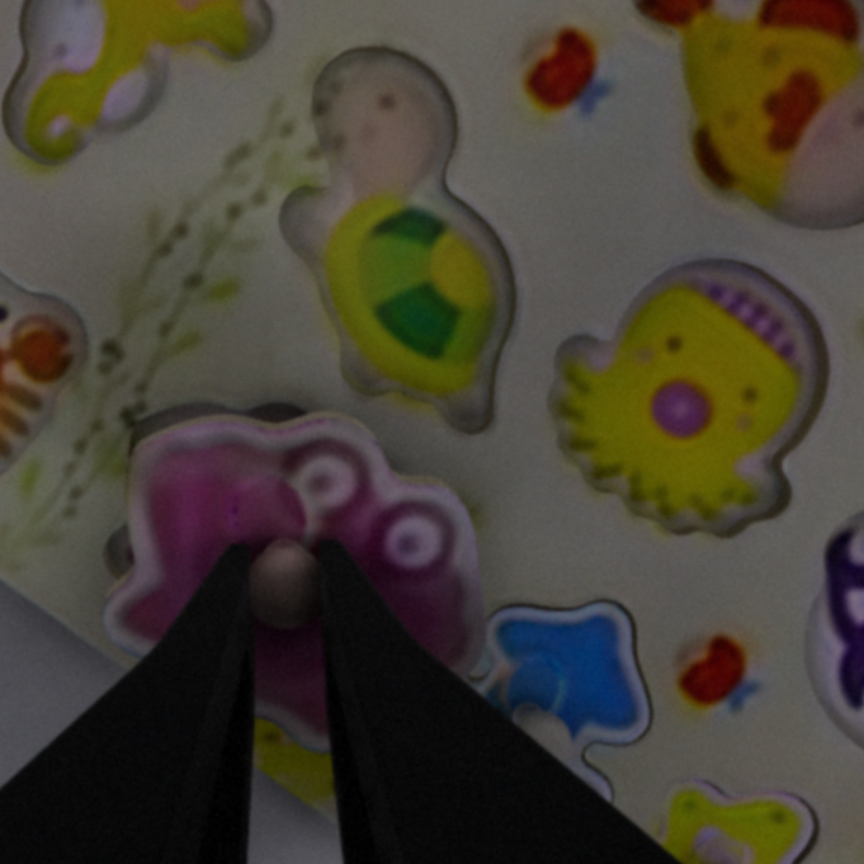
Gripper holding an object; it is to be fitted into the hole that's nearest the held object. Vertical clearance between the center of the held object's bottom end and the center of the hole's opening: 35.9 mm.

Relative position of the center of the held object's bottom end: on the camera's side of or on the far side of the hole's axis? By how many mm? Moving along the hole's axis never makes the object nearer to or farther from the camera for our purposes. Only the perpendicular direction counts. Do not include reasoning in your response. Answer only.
Camera's side, 5.9 mm

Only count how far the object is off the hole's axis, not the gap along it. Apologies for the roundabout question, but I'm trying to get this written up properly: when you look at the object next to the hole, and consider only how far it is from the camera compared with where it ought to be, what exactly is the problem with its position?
It's too close to the camera

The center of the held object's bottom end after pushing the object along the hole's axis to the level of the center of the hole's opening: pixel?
(292, 501)

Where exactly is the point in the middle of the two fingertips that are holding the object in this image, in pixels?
(286, 573)

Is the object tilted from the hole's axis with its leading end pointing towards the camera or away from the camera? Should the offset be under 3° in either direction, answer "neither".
Towards

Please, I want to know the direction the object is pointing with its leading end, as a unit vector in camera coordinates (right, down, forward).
[-0.04, -0.19, 0.98]

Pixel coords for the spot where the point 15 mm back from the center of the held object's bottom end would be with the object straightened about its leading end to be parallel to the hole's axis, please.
(300, 610)

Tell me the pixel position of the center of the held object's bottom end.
(297, 569)

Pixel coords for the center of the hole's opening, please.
(255, 527)

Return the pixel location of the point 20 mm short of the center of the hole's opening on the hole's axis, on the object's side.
(252, 565)

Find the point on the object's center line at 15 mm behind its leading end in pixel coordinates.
(301, 619)

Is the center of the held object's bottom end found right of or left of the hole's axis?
Right
